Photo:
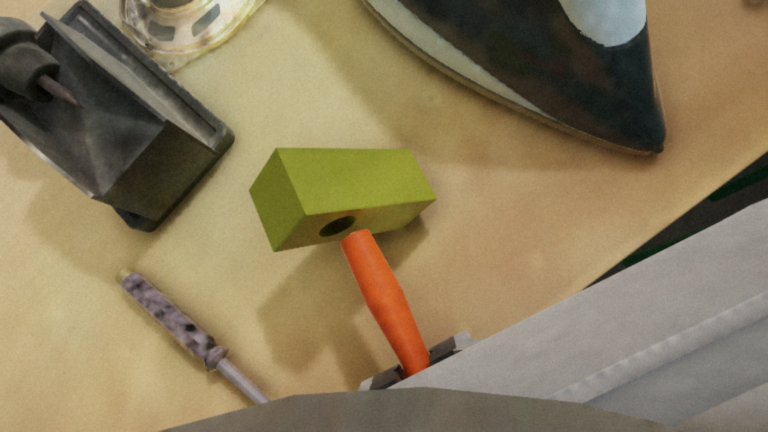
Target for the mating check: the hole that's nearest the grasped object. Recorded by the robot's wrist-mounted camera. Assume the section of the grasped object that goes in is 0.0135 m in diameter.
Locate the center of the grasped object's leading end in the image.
x=352, y=232
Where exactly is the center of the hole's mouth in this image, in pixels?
x=337, y=226
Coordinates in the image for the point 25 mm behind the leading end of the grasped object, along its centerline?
x=382, y=293
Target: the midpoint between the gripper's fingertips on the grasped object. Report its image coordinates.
x=425, y=374
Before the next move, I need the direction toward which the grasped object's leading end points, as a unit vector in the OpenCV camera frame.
[-0.45, -0.86, 0.25]
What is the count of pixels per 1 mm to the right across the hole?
2.7
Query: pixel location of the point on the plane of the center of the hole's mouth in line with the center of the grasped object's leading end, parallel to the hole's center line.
x=347, y=221
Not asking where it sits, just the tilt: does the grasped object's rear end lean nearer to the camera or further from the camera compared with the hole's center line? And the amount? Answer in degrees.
further, 3°
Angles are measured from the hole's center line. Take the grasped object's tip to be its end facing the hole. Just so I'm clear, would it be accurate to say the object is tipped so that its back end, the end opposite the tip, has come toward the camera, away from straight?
No
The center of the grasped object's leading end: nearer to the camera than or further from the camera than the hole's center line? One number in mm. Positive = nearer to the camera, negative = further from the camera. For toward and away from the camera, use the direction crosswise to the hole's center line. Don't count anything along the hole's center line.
0.2
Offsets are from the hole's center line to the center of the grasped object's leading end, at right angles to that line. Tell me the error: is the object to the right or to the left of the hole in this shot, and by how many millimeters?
To the right, 3.9 millimeters
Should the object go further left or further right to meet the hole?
left
